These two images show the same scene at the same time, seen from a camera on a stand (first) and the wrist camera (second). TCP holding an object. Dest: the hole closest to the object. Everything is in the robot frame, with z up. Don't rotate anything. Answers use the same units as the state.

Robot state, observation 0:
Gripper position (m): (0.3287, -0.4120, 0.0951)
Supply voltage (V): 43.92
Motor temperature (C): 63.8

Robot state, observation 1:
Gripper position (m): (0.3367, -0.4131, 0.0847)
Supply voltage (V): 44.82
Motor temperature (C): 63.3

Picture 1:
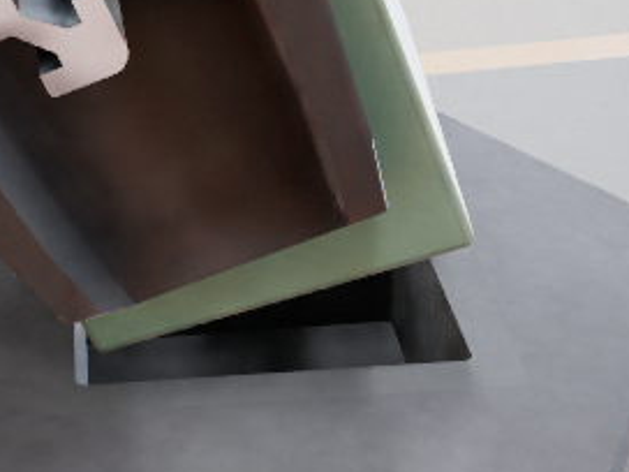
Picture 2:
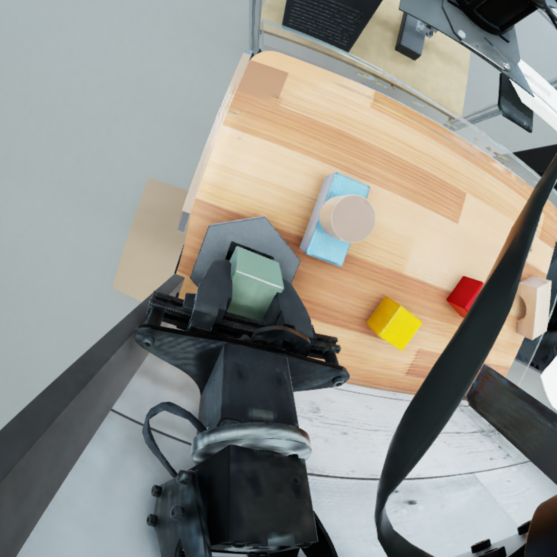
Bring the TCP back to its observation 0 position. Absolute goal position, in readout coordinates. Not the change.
(0.3287, -0.4120, 0.0951)
